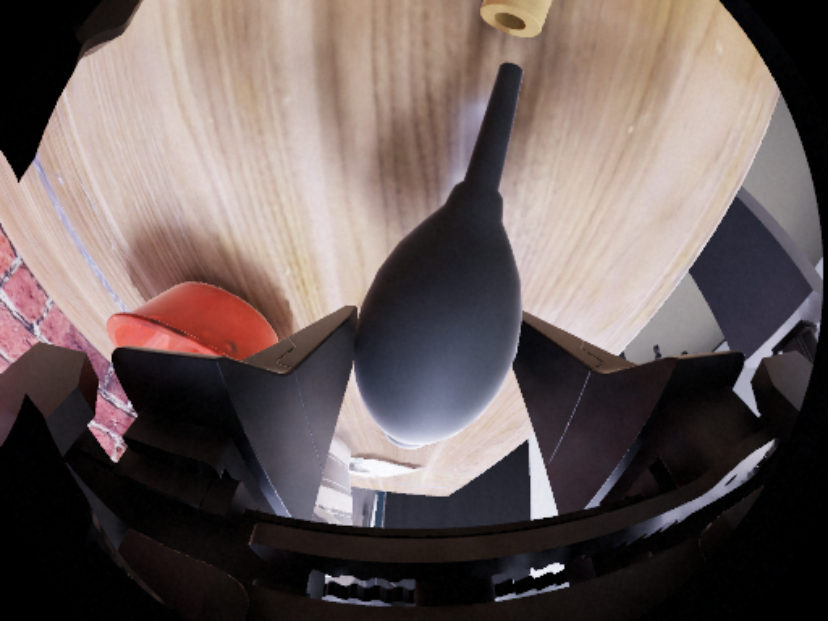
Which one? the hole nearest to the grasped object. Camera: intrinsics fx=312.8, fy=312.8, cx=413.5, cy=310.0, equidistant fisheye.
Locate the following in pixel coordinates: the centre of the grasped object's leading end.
(512, 66)

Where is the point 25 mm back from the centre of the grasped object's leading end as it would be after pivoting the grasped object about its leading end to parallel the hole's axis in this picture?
(482, 144)

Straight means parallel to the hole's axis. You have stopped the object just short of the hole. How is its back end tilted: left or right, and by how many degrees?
Right, 6°

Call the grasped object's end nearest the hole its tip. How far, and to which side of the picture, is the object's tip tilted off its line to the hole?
6° to the left

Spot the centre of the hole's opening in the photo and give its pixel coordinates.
(510, 21)

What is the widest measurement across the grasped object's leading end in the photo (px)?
25

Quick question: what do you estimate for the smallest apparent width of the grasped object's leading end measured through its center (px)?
7

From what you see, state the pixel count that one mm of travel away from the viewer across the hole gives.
1.5

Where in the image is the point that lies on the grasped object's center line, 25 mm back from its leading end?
(491, 147)

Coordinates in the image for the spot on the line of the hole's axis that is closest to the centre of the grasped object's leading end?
(493, 64)

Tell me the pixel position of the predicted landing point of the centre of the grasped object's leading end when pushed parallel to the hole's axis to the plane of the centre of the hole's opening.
(528, 21)

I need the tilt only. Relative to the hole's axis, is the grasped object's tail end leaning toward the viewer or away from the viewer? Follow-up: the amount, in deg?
2° away

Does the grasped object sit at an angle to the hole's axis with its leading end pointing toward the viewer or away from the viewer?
toward

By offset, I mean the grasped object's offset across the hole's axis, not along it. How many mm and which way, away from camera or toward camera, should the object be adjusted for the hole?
4.2 mm away from the camera.

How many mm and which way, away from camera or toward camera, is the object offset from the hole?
4.2 mm toward the camera.

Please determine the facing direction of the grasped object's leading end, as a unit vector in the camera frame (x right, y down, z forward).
[0.21, -0.86, -0.47]

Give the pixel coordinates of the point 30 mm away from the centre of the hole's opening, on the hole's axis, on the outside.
(478, 103)

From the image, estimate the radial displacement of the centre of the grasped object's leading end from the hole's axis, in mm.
6.4
